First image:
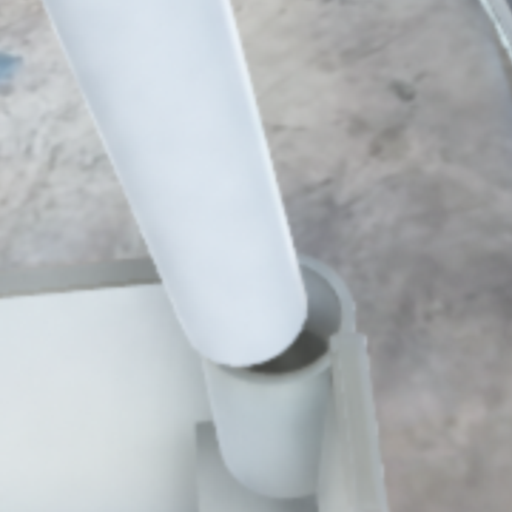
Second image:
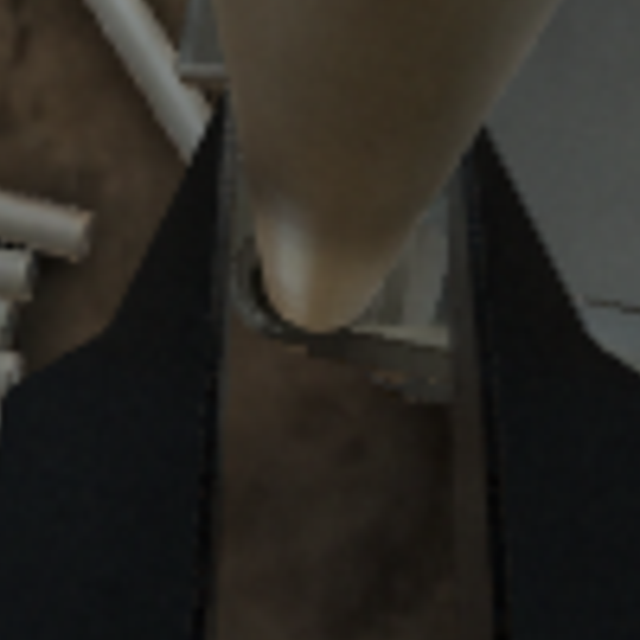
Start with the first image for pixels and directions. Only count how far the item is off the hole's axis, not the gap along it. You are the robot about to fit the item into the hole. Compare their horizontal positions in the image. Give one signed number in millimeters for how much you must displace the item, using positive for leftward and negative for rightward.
-3 mm
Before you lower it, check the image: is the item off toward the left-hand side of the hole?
Yes
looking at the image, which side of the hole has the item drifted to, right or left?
left
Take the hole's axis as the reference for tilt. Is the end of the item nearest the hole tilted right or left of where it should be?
right
